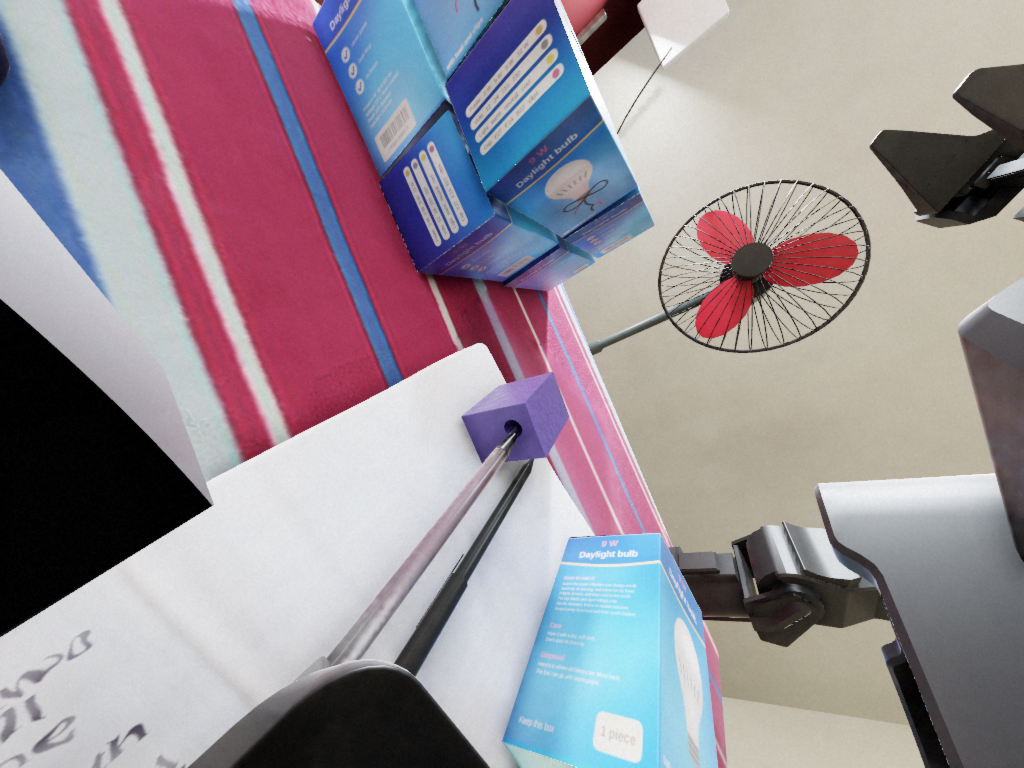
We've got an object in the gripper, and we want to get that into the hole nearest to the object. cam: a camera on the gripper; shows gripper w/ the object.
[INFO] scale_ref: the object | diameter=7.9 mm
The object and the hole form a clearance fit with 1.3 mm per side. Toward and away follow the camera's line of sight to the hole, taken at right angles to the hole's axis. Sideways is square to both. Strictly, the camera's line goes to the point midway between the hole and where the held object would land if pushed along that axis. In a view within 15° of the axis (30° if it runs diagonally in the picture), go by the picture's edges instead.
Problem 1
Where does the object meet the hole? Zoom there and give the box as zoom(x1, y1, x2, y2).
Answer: zoom(460, 390, 560, 490)
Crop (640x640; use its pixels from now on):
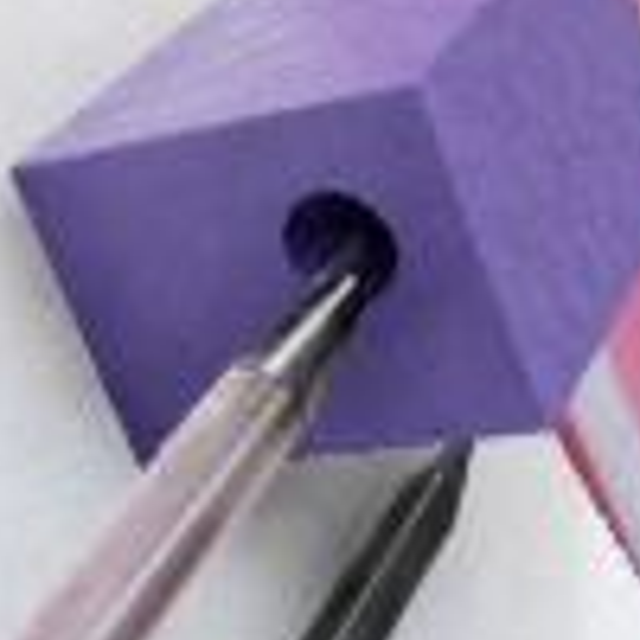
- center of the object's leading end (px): [350, 287]
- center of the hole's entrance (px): [340, 248]
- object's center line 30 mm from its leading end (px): [174, 517]
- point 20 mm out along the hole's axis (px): [232, 376]
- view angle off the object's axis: 43°
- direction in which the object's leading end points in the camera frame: [0.42, -0.41, 0.81]
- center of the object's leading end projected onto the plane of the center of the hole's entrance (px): [354, 282]
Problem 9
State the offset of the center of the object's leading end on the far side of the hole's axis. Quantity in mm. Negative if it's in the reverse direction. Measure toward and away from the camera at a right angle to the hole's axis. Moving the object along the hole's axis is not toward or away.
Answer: 1.8
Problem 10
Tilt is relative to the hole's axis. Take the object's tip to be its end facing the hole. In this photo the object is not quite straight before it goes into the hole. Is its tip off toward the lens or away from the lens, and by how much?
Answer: Toward the lens, 4°
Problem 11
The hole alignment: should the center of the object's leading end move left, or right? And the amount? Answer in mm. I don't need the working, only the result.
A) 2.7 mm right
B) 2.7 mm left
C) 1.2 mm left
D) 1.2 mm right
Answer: B
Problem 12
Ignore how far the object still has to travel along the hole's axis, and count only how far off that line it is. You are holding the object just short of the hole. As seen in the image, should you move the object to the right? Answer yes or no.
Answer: No
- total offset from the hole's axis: 3.3 mm
